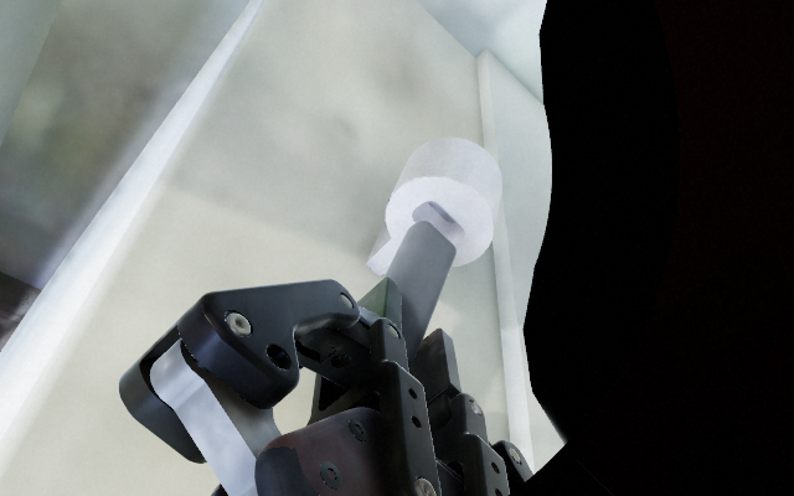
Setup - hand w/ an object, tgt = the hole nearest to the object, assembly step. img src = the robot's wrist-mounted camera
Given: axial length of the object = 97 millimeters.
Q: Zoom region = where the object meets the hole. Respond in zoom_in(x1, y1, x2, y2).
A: zoom_in(330, 160, 490, 320)
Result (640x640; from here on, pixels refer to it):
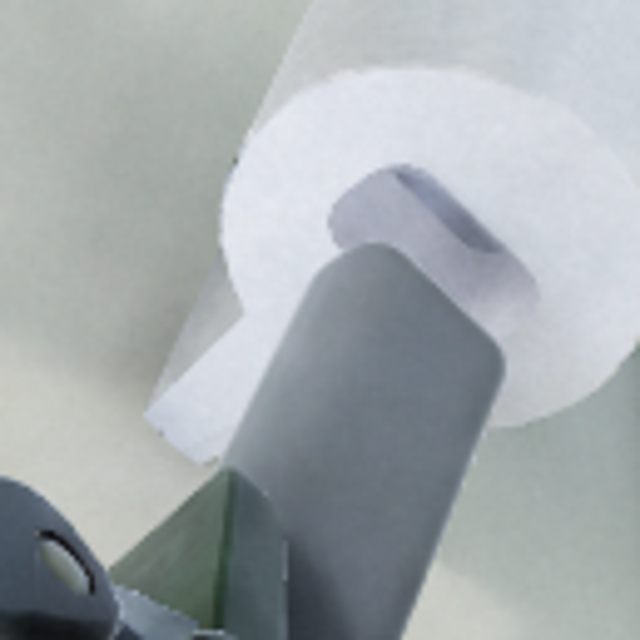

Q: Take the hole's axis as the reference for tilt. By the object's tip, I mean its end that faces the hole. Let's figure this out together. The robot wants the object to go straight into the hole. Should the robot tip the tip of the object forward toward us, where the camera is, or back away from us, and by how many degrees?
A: Back away from us, 9 degrees.

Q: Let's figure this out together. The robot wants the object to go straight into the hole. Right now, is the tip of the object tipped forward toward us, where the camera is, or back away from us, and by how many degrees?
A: Forward toward us, 9 degrees.

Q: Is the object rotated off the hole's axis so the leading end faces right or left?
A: Right

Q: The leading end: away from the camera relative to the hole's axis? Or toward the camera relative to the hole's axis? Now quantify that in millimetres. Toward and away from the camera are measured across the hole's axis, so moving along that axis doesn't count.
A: 1.6 mm toward

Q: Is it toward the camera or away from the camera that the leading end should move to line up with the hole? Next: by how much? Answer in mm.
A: 1.6 mm away

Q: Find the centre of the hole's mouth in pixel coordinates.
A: (433, 259)

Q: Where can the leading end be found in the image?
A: (419, 304)

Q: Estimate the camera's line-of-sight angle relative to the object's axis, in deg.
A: 46

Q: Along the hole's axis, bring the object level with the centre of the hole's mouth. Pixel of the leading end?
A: (437, 249)

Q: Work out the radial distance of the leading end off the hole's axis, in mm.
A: 1.6
